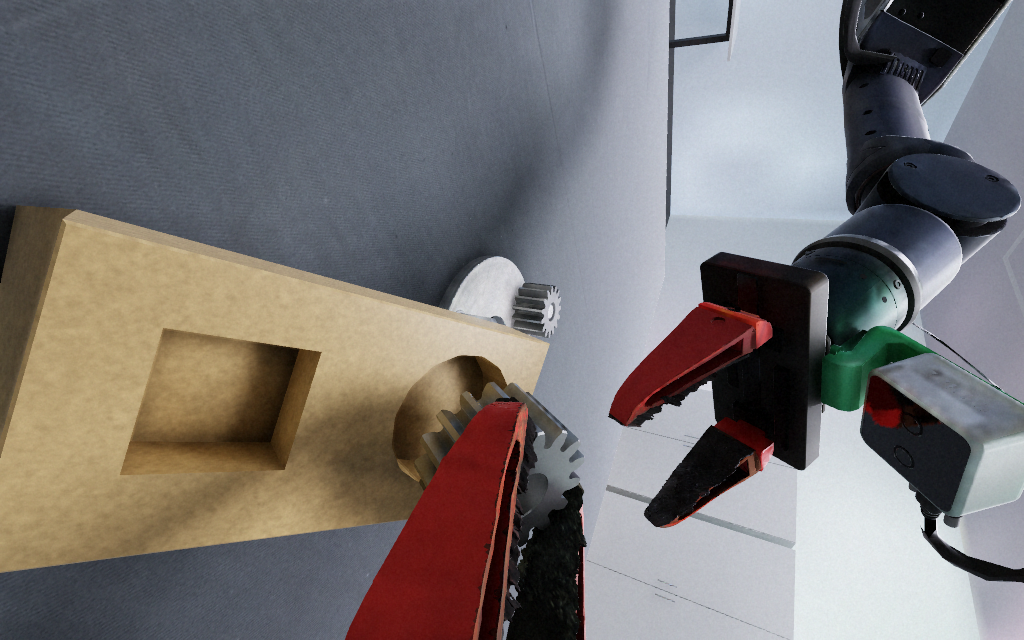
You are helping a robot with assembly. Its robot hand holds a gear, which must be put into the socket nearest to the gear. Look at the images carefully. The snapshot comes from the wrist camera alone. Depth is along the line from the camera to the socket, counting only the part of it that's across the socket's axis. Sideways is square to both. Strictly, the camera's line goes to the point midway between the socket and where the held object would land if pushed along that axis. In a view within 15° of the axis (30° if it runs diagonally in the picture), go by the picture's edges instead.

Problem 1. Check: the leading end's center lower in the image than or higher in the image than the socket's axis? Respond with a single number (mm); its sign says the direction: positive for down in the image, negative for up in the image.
0.6

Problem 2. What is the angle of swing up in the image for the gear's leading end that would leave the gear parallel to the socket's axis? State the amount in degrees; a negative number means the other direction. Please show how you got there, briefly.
Leading end at (479, 440)
20 mm back along its center line: (514, 484)
If it were straight, that would be at (521, 472)
The difference has a component of 13.9 px down in the image
At about 3.77 px/mm, that's 13.9 / 3.77 = 3.7 mm
Its rear end leans asin(3.7 / 20) = 11° that way, so its leading end points up in the image
So: -11

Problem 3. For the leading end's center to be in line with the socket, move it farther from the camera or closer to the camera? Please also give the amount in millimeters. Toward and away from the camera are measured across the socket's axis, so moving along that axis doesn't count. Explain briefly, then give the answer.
Leading end at (479, 440), socket at (456, 419)
Gap along the axis ≈ 9.3 mm
Pushed straight in, it lands at (462, 427)
Its miss has a component of 9.4 px farther from the camera
Scale that way ≈ 2.24 px/mm
Offset = 9.4 / 2.24 = 4.2 mm
So: Closer, 4.2 mm
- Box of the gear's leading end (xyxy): [413, 381, 534, 494]
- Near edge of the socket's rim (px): (412, 386)
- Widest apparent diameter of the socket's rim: 141 px
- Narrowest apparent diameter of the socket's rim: 100 px
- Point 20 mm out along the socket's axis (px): (494, 449)
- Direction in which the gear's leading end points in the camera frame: [-0.54, -0.42, 0.73]
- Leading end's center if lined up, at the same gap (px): (472, 432)
